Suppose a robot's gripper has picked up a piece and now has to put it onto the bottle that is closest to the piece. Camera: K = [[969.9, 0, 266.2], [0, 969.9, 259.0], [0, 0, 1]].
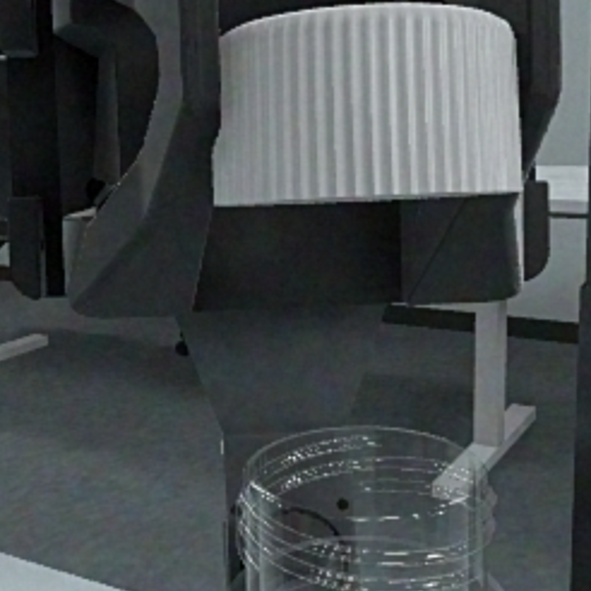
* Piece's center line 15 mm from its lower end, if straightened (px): (364, 51)

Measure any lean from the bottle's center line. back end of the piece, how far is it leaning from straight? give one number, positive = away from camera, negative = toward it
+8°

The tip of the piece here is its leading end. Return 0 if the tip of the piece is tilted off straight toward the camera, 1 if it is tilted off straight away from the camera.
0
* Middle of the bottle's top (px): (364, 466)

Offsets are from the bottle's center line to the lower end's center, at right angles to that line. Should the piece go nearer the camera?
No

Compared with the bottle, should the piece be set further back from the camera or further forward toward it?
Further back
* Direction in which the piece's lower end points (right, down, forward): [0.04, 1.00, 0.04]
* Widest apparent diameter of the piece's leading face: 308 px
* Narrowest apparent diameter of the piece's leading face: 6 px
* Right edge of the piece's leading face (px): (520, 191)
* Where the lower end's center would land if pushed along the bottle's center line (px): (367, 475)
